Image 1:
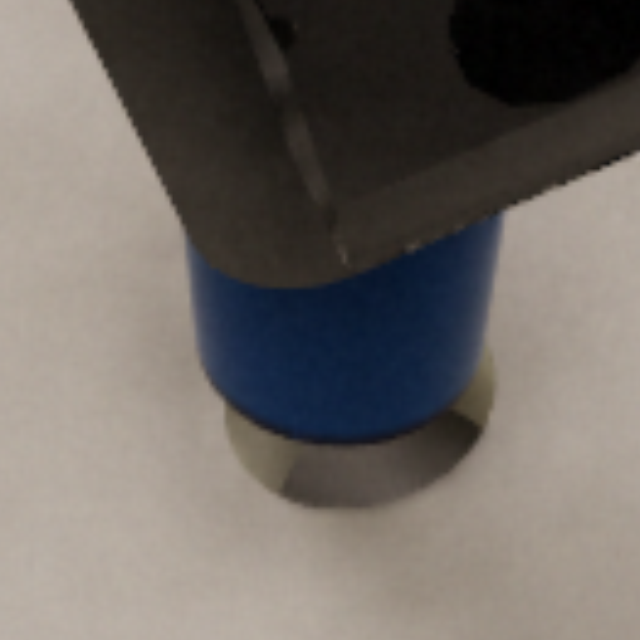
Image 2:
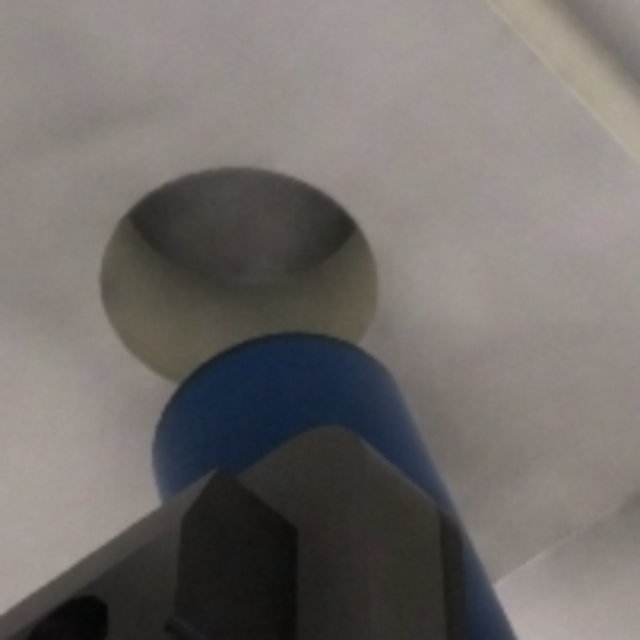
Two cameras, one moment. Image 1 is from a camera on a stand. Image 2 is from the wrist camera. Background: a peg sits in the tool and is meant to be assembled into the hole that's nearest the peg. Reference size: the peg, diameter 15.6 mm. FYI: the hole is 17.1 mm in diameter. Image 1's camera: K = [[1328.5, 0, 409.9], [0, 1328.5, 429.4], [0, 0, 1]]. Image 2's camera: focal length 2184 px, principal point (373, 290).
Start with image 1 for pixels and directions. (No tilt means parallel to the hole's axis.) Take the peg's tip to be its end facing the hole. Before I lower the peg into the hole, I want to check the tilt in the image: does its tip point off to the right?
No
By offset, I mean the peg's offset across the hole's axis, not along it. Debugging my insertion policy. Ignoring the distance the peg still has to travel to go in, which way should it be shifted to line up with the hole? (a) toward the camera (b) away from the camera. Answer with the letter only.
b
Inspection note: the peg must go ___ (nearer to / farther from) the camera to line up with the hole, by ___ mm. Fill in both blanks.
Farther from, 4.7 mm
